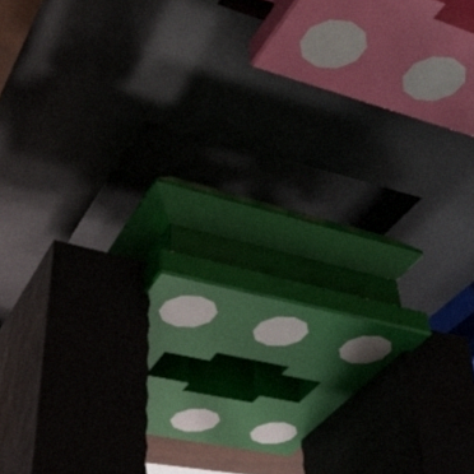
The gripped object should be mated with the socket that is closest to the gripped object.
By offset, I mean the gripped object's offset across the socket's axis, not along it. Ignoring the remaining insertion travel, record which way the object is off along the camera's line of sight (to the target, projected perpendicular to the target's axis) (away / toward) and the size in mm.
Toward, 1 mm
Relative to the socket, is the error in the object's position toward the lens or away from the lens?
Toward the lens
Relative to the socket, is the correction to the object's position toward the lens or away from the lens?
Away from the lens
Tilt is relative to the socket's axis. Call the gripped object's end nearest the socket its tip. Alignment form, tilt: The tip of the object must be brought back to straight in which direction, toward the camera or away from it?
The tip must be brought back 3° toward the camera.
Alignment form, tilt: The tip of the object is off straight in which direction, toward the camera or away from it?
The tip is off straight by 3° away from the camera.
